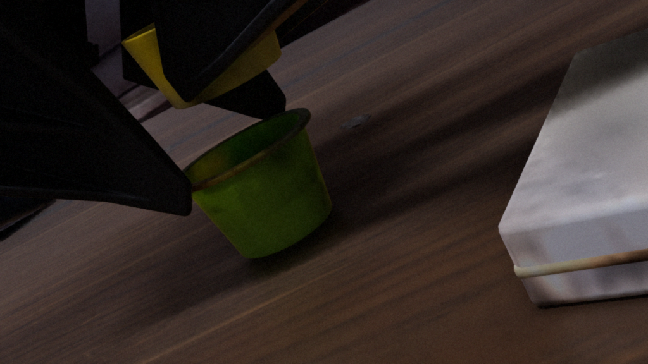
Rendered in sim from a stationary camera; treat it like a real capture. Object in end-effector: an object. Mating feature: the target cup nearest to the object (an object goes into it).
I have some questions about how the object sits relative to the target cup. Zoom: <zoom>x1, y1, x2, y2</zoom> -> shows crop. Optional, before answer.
<zoom>180, 0, 420, 240</zoom>
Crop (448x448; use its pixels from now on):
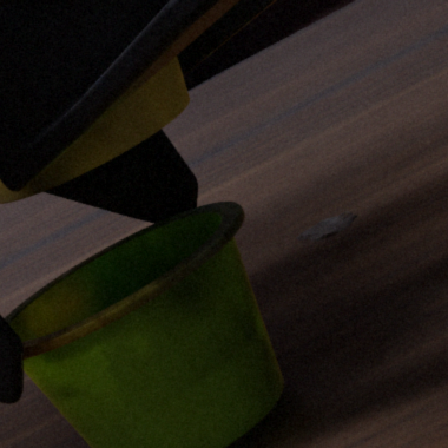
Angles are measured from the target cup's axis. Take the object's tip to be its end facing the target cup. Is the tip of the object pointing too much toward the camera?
No
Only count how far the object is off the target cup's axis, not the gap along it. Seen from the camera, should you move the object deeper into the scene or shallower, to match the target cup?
Shallower
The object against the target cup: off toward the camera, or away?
away
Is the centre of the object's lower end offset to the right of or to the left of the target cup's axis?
Right
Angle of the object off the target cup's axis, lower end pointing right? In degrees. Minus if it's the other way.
-1.5
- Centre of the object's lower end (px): x=90, y=149
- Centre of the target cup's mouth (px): x=111, y=274
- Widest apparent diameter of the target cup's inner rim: 248 px
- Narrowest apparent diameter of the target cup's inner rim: 49 px
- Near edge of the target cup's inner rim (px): x=122, y=298
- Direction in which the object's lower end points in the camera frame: [0.43, 0.84, 0.34]
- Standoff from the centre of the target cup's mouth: 22 mm
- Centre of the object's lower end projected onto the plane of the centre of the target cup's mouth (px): x=147, y=250
